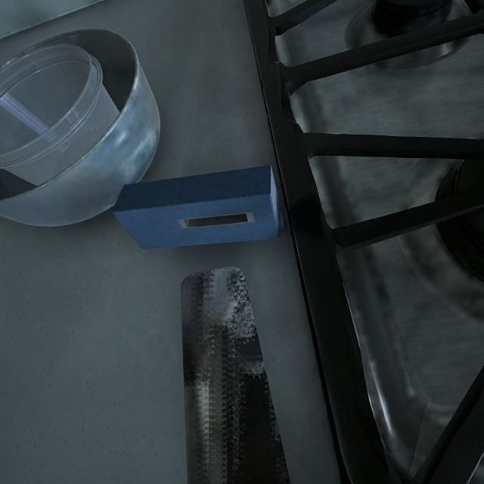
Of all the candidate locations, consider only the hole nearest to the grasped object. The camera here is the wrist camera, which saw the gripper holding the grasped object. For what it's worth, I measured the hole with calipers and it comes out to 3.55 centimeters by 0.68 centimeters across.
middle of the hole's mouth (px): (215,220)
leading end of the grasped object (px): (211,270)
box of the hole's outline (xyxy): [183, 213, 248, 227]
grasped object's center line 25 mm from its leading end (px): (217,319)
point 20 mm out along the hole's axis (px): (210,250)
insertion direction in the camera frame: [0.07, -0.79, 0.61]
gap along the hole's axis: 32 mm
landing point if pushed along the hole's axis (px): (219,220)
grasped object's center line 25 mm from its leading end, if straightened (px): (203,320)

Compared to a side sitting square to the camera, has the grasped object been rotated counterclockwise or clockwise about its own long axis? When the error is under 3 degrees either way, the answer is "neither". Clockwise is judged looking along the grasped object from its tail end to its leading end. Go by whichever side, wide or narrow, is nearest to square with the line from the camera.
counterclockwise

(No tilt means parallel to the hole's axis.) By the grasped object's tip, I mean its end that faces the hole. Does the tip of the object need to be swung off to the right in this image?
Yes.

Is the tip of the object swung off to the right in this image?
No.

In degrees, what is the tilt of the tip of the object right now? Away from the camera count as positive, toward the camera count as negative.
+3°

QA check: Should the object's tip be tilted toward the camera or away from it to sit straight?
The tip should be tilted 3° toward the camera.

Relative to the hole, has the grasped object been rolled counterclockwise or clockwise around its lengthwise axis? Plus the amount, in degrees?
8 degrees clockwise
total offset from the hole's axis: 2 mm
